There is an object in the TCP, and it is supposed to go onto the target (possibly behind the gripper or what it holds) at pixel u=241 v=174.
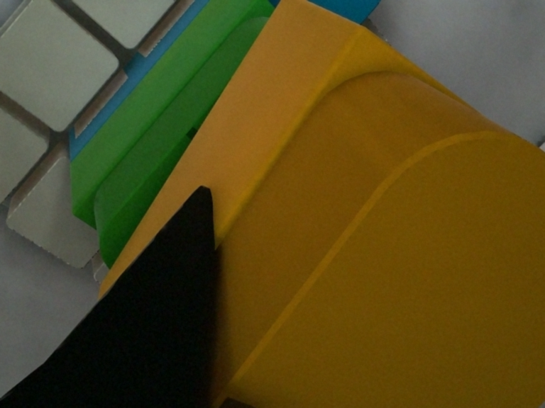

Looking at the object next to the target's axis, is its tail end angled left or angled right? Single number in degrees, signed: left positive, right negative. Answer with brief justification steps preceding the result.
Leading end at (256, 191)
50 mm back along its center line: (327, 392)
If it were straight, that would be at (407, 350)
The difference has a component of 75.9 px left
At about 9.16 px/mm, that's 75.9 / 9.16 = 8.3 mm
Its tail end leans asin(8.3 / 50) = 10° that way, so its leading end points right
=> 10

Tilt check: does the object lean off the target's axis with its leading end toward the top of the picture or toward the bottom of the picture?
up

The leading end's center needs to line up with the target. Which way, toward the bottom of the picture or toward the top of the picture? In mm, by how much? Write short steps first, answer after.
Leading end at (256, 191), target at (241, 174)
Gap along the axis ≈ 7.6 mm
Pushed straight on, it lands at (244, 178)
Its miss has a component of 4.3 px toward the bottom of the picture
Scale that way ≈ 4.99 px/mm
Offset = 4.3 / 4.99 = 0.9 mm
=> up, 0.9 mm

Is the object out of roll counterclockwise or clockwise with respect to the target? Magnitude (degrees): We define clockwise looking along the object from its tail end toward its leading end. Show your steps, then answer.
Across its leading end, its midline runs from (169, 317) to (359, 42)
Matched to the target, that would run from (143, 303) to (384, 65)
So it's rolled about 11° counterclockwise
=> counterclockwise, 11°
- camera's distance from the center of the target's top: 10.7 cm
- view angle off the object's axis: 25°
